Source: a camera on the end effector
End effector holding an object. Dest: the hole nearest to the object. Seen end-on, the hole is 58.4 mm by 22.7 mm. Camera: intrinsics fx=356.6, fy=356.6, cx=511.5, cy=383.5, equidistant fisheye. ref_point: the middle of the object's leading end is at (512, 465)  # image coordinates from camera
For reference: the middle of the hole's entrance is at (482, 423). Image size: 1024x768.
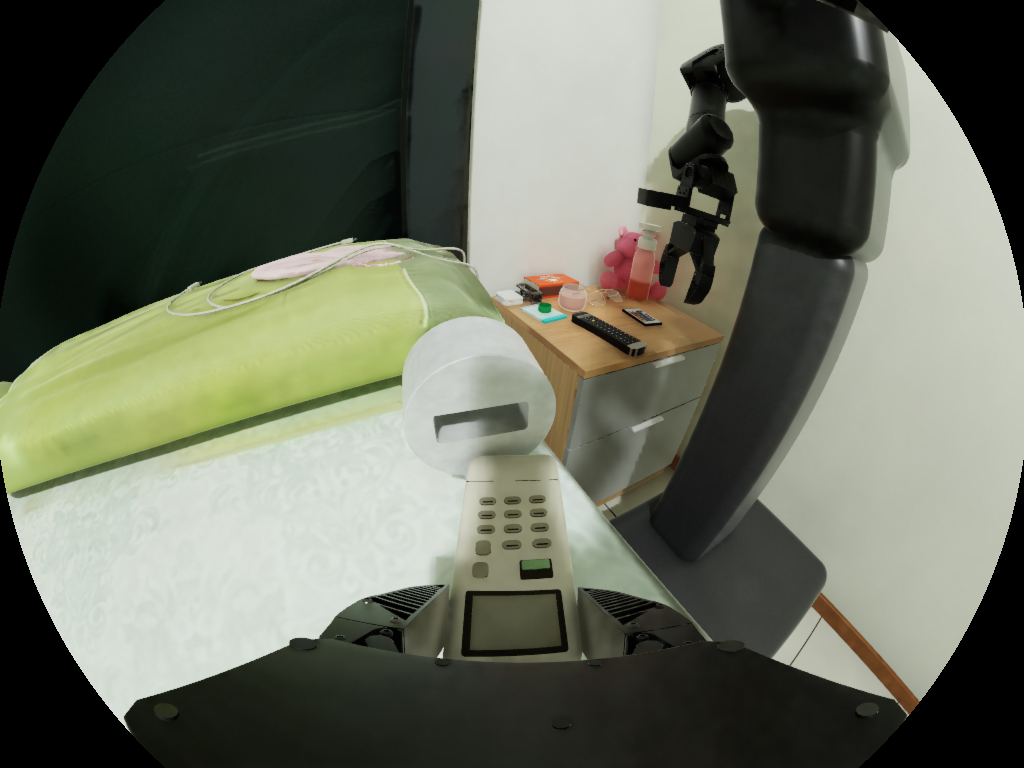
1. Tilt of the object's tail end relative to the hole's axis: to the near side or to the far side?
Near side

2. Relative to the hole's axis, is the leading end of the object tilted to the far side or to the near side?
Far side

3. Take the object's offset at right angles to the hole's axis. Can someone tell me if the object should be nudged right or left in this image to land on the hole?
It should be nudged left.

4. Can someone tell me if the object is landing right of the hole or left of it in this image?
It's landing right of it.

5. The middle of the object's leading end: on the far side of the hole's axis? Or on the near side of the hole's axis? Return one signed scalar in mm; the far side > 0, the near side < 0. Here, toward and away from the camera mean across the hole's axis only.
+37.8

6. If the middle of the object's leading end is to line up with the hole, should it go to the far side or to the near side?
Near side

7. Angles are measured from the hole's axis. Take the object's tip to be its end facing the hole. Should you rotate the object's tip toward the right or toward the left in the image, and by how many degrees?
Toward the left, 13°

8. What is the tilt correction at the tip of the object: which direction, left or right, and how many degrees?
Left, 13°
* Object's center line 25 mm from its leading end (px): (512, 491)
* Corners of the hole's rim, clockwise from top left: (432, 416), (528, 400), (527, 428), (437, 444)
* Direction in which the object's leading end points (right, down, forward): [0.00, -0.45, 0.89]
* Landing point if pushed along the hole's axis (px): (509, 457)
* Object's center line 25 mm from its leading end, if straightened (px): (523, 494)
